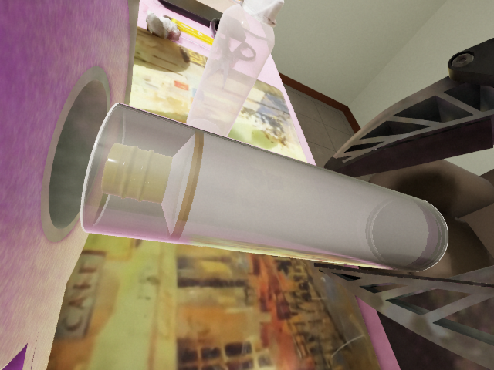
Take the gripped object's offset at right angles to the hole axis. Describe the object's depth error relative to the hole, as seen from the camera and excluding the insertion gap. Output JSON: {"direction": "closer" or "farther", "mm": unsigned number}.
{"direction": "farther", "mm": 5.7}
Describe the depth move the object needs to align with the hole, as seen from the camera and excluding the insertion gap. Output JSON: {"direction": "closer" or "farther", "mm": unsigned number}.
{"direction": "closer", "mm": 5.7}
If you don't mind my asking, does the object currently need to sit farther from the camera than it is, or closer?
closer
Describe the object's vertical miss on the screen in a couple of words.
Too far down
